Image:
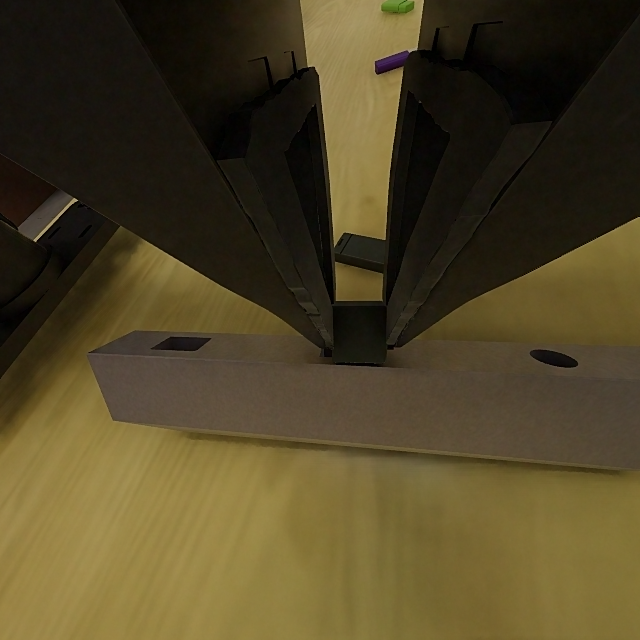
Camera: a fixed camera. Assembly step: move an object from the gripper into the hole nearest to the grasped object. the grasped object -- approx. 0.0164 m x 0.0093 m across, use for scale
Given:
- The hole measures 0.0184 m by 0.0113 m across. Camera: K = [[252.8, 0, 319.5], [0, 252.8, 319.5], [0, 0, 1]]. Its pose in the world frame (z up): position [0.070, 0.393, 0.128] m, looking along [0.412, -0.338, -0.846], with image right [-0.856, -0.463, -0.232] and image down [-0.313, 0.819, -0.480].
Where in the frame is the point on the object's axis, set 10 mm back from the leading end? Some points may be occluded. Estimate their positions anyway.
[358, 327]
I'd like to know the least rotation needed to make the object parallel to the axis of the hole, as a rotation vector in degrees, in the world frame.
[-5, -3, -1]
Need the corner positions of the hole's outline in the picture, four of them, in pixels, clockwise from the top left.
[323, 341], [374, 343], [376, 359], [319, 356]
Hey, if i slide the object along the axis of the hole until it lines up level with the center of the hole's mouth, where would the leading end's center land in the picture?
[358, 359]
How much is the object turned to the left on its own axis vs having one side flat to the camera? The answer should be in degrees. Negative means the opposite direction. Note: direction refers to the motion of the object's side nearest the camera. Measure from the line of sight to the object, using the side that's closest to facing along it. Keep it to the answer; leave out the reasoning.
-1
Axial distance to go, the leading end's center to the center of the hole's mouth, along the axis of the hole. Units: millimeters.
0.8 mm
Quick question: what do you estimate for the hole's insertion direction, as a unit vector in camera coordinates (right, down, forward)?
[0.03, 0.93, 0.35]
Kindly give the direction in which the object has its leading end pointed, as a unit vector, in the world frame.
[-0.23, 0.69, -0.69]
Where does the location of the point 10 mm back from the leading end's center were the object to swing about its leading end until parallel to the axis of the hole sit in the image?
[359, 328]
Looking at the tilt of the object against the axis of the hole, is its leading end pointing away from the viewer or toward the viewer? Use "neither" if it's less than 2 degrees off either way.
toward
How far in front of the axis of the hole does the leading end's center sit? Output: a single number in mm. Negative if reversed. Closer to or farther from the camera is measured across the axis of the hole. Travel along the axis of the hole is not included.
6.4
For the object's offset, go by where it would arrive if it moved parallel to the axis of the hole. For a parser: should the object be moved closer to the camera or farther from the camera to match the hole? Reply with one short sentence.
It should be moved farther from the camera.
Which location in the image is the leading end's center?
[358, 357]
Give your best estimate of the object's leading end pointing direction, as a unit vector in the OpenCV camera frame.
[0.04, 0.97, 0.25]
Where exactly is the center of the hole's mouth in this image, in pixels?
[348, 349]
